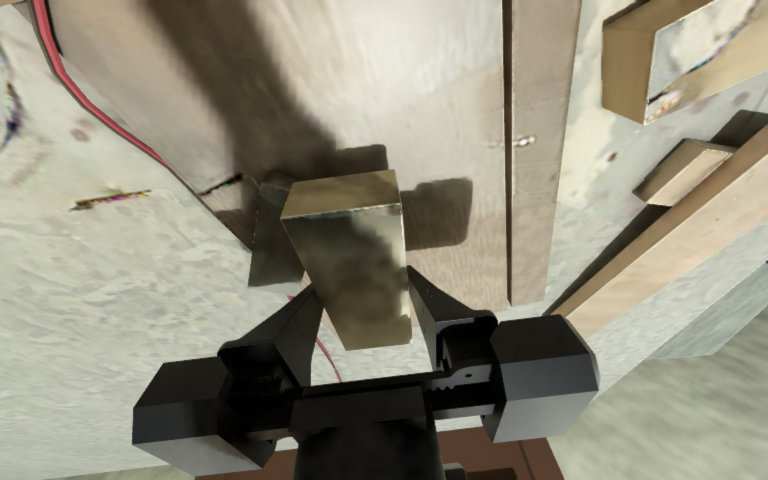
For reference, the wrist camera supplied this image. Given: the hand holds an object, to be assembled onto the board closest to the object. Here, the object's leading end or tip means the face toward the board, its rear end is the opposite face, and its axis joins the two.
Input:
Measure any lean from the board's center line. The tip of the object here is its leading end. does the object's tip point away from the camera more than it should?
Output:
no
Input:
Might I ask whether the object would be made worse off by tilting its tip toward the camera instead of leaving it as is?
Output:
Yes
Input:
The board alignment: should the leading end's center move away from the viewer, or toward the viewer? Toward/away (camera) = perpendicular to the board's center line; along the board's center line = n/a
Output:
toward
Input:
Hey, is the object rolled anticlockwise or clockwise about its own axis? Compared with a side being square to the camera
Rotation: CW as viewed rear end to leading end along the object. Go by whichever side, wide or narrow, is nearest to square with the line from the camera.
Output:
anticlockwise
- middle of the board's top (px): [374, 229]
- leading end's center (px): [364, 261]
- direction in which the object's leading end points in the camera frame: [-0.06, -0.68, 0.73]
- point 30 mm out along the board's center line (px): [376, 255]
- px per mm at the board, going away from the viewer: 0.9
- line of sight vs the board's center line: 39.0°
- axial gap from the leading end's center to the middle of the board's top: 0.0278 m
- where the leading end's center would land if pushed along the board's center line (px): [364, 238]
